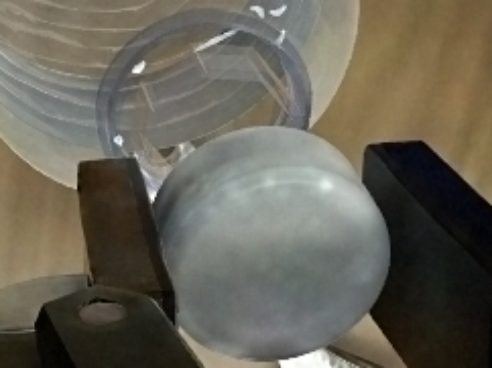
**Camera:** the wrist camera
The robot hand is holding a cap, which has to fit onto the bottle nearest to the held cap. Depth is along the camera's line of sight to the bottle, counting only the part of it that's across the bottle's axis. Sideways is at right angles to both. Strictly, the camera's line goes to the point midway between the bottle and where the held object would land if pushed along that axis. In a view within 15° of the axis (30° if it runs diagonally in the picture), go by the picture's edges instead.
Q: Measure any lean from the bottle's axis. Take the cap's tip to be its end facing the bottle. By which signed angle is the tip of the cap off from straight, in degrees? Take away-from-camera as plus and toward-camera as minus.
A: -2°
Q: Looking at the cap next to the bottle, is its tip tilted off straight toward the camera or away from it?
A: Its tip is tilted off toward the camera.
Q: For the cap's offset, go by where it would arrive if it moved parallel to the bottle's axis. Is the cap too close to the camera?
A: No.
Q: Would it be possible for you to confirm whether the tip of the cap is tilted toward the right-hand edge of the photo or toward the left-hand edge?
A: It is tilted toward the right-hand edge.
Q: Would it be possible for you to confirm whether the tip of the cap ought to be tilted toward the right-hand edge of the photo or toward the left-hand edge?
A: It ought to be tilted toward the left-hand edge.
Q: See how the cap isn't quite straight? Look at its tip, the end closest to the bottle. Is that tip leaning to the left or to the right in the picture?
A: Right
